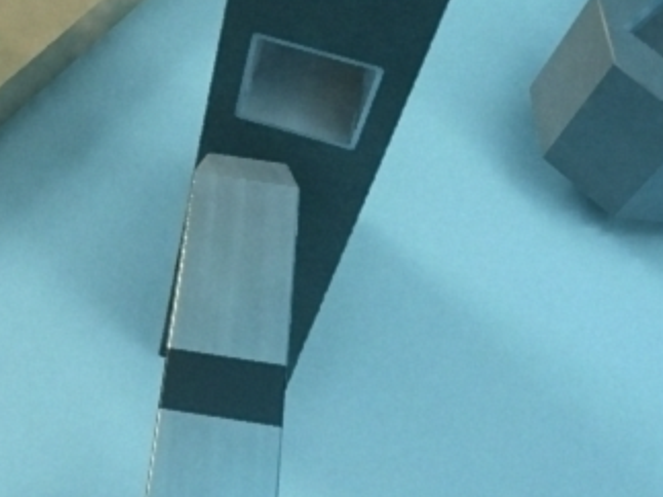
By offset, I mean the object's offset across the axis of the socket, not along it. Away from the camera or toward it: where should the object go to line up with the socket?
Toward it

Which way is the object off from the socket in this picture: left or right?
left

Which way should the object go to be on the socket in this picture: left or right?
right

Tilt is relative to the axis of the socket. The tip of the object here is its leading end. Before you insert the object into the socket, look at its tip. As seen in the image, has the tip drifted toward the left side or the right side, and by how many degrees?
The left side, 9 degrees

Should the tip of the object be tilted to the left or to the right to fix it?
The tip should be tilted to the right.
